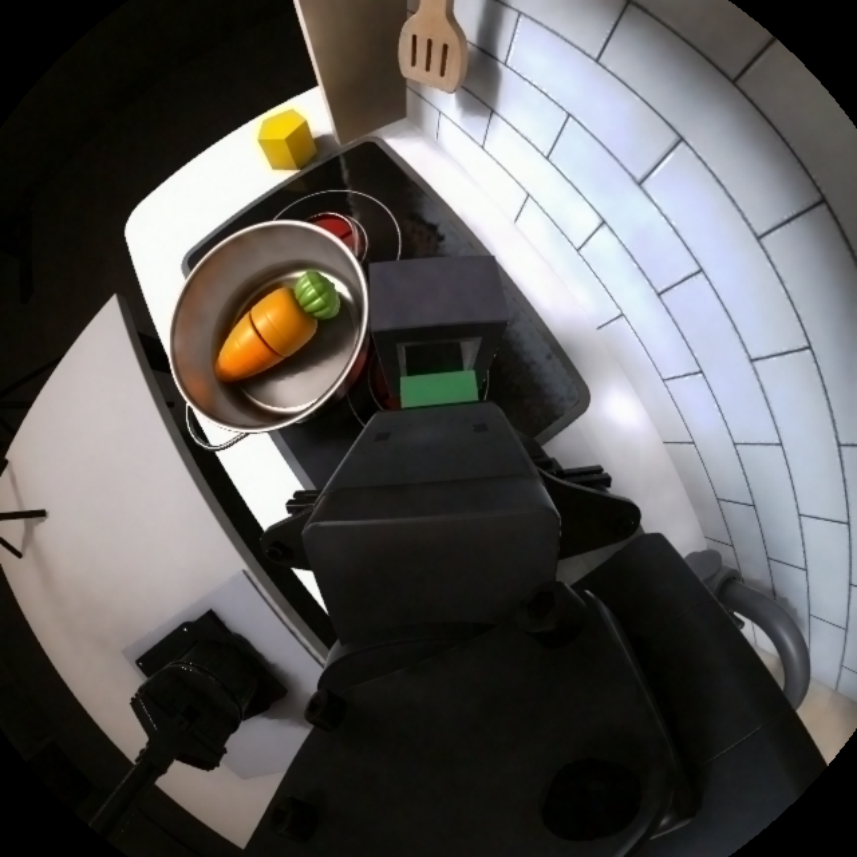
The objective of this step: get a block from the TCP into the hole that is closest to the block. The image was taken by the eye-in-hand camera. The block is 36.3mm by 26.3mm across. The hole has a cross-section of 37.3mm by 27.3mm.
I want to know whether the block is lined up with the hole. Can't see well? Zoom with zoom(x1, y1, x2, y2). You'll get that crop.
zoom(360, 290, 500, 430)
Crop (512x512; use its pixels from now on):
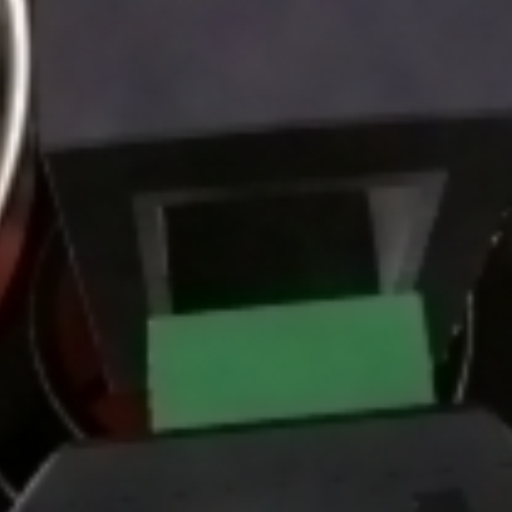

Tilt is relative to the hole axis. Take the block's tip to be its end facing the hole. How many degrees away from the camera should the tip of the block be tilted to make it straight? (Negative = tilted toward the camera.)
-9.1°

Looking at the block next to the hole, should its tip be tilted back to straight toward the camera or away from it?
Its tip should be tilted back toward the camera.

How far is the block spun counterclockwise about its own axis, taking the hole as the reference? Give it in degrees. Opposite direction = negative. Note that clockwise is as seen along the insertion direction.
4.8

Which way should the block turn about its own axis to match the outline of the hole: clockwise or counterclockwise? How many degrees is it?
4.8° clockwise
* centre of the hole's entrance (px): (284, 269)
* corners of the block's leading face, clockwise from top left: (147, 316), (421, 290), (413, 449), (195, 469)
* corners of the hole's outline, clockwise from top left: (156, 206), (422, 185), (386, 319), (173, 337)
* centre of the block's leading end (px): (295, 390)
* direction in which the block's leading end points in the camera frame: [-0.06, -0.92, 0.38]
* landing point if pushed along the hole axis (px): (280, 253)
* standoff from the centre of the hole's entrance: 16 mm

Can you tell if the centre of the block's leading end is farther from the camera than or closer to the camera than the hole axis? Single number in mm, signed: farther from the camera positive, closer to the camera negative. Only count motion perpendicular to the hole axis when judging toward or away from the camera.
-4

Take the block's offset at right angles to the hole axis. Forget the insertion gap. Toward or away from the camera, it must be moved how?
Away from the camera
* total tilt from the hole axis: 9.2°
